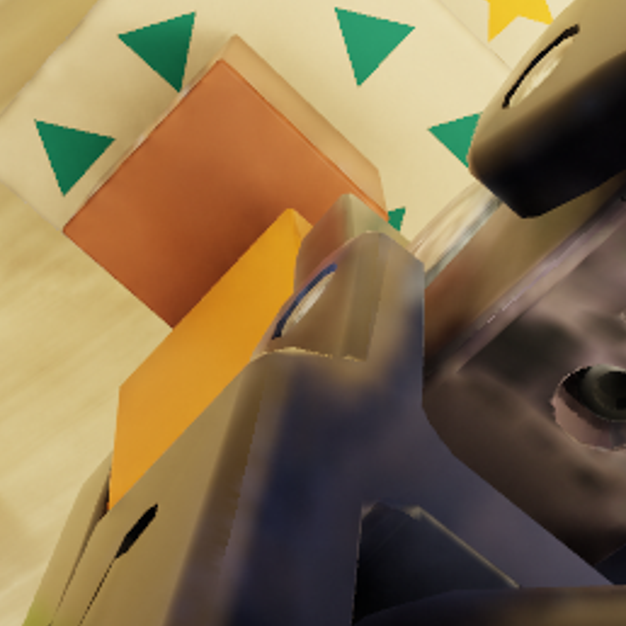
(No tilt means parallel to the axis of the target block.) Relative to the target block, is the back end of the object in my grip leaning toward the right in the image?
Yes

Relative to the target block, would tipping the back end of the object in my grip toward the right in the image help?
No

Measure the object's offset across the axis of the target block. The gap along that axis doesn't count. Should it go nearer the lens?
Yes

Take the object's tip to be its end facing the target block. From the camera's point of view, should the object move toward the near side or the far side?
Toward the near side.

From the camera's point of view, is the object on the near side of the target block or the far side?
The far side.

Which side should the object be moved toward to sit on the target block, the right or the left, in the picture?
left
